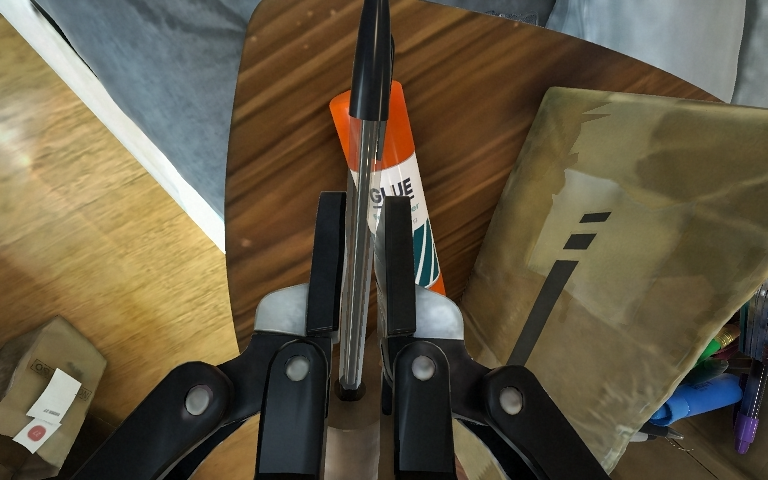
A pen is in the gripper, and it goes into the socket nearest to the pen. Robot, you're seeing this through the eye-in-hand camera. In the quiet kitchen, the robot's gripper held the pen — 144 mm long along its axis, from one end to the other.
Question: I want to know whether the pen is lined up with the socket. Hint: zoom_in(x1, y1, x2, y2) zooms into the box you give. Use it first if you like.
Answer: zoom_in(270, 340, 390, 460)
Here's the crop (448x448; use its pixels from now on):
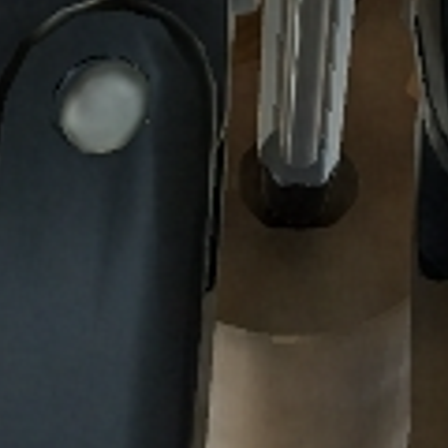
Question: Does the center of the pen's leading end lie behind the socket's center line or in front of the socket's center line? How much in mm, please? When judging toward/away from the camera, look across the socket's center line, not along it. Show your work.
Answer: Leading end at (295, 202), socket at (296, 180)
Gap along the axis ≈ 1.1 mm
Pushed straight in, it lands at (294, 209)
Its miss has a component of 28.9 px toward the viewer
Scale that way ≈ 7.19 px/mm
Offset = 28.9 / 7.19 = 4.0 mm
Answer: 4.0 mm in front
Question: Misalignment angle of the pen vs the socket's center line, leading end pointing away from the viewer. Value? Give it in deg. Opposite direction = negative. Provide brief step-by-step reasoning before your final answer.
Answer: Leading end at (295, 202)
30 mm back along its center line: (308, 28)
If it were straight, that would be at (308, 2)
The difference has a component of 24.6 px toward the viewer
At about 6.92 px/mm, that's 24.6 / 6.92 = 3.6 mm
Its rear end leans asin(3.6 / 30) = 7° that way, so its leading end points away from the viewer
Answer: +7
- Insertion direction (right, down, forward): [-0.09, 0.89, 0.44]
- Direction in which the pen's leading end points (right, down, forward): [-0.10, 0.83, 0.55]
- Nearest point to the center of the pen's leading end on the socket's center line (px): (296, 173)
